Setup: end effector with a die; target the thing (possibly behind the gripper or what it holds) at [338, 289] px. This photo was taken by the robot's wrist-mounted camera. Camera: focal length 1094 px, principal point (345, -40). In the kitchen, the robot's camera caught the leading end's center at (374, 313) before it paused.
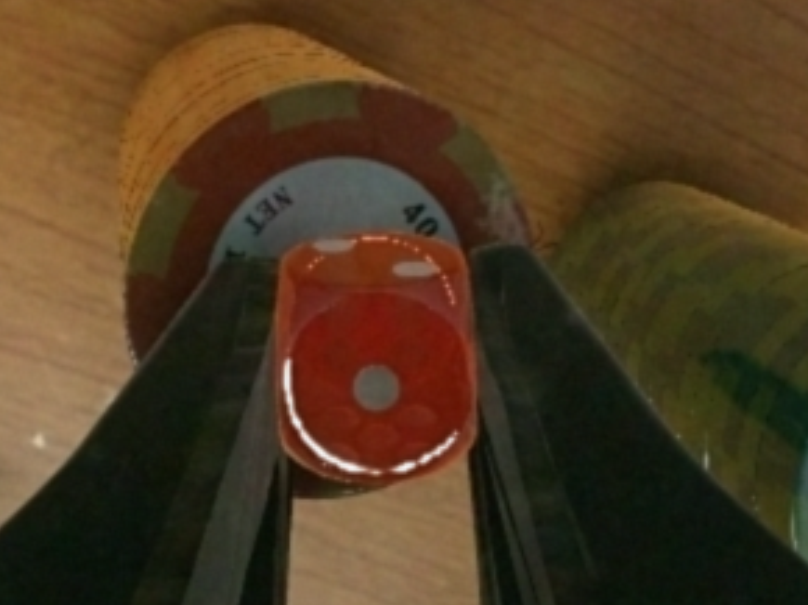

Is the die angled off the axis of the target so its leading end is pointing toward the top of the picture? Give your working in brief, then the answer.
Leading end at (374, 313)
10 mm back along its center line: (375, 357)
If it were straight, that would be at (402, 353)
The difference has a component of 3.5 px toward the bottom of the picture
At about 11.86 px/mm, that's 3.5 / 11.86 = 0.3 mm
Its back end leans asin(0.3 / 10) = 2° that way, so its leading end points toward the top of the picture
Final answer: yes

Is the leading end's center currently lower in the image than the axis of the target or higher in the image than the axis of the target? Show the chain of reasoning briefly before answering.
Leading end at (374, 313), target at (338, 289)
Gap along the axis ≈ 2.1 mm
Pushed straight on, it lands at (369, 306)
Its miss has a component of 18.8 px toward the bottom of the picture
Scale that way ≈ 10.53 px/mm
Offset = 18.8 / 10.53 = 1.8 mm
Final answer: lower

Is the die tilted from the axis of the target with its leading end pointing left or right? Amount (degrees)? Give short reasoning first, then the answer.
Leading end at (374, 313)
10 mm back along its center line: (375, 357)
If it were straight, that would be at (402, 353)
The difference has a component of 26.1 px left
At about 11.6 px/mm, that's 26.1 / 11.6 = 2.2 mm
Its back end leans asin(2.2 / 10) = 13° that way, so its leading end points right
Final answer: 13 deg right

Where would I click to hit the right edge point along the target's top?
(537, 276)

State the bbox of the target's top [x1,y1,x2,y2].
[123, 79, 536, 500]

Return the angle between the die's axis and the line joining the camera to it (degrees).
21

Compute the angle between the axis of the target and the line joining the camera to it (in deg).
21

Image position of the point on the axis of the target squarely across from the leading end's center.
(342, 296)
